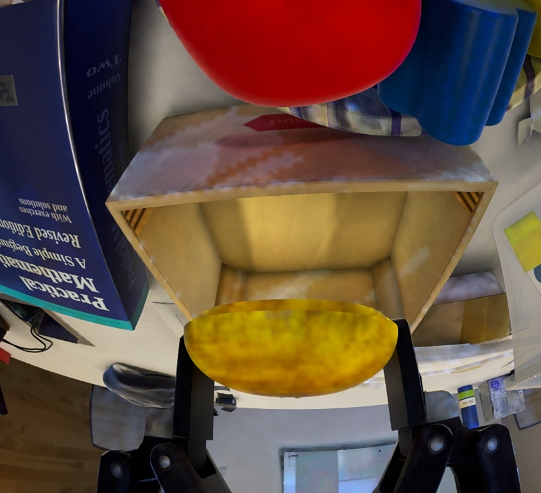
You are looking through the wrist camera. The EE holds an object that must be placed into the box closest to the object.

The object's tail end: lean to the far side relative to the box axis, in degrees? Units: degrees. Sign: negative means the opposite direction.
11

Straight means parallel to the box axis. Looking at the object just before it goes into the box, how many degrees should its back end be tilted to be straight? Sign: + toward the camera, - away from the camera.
+11°

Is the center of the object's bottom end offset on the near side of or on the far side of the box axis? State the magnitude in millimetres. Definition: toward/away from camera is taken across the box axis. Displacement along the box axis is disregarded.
Near side, 24 mm

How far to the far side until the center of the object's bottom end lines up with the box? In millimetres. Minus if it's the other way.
24

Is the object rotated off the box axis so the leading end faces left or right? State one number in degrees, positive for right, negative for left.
0

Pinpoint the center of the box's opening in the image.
(306, 299)

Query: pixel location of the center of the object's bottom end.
(290, 327)

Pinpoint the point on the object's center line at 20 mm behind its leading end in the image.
(290, 385)

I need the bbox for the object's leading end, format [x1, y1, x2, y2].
[193, 297, 388, 343]

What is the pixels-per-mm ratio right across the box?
2.2

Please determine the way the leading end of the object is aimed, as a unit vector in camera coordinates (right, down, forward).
[0.00, -0.88, 0.48]

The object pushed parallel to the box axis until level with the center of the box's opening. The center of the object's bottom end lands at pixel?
(290, 269)

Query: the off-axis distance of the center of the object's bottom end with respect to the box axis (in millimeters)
24 mm
